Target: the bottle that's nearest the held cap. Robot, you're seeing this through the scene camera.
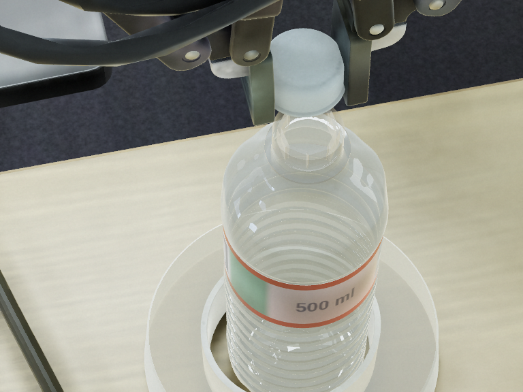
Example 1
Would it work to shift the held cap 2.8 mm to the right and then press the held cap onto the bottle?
Yes. It's already straight, so go ahead.
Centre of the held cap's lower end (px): [302, 80]
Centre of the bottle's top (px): [308, 128]
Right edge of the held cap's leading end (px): [346, 82]
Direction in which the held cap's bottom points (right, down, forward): [0.01, 0.48, 0.88]
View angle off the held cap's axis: 33°
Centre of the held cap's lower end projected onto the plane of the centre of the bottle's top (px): [300, 125]
